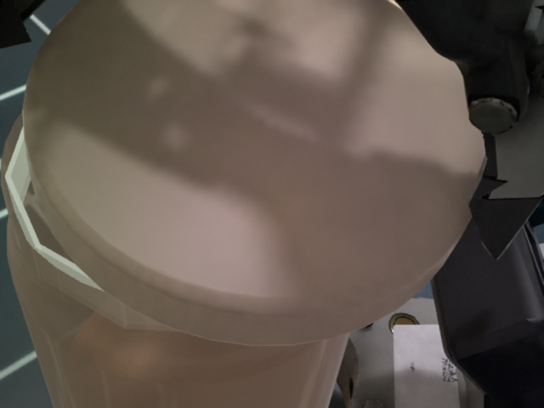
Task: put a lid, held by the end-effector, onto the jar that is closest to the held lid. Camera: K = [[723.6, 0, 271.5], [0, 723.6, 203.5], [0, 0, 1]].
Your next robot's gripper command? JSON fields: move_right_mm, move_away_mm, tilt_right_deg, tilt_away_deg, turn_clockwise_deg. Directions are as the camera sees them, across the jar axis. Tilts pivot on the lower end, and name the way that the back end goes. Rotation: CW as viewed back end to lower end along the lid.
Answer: {"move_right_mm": -15.4, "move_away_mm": 12.5, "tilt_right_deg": -4, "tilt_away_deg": 8, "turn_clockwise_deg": 0}

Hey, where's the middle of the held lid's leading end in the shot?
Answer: [254, 147]

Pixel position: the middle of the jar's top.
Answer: [195, 154]

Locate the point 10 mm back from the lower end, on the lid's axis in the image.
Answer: [260, 121]

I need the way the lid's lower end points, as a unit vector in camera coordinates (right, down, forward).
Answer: [-0.15, 0.55, 0.82]

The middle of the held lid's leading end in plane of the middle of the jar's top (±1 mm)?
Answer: no

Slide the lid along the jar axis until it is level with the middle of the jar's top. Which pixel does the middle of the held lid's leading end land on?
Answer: [251, 190]

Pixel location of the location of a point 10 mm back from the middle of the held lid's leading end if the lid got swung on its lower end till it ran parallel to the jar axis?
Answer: [257, 117]
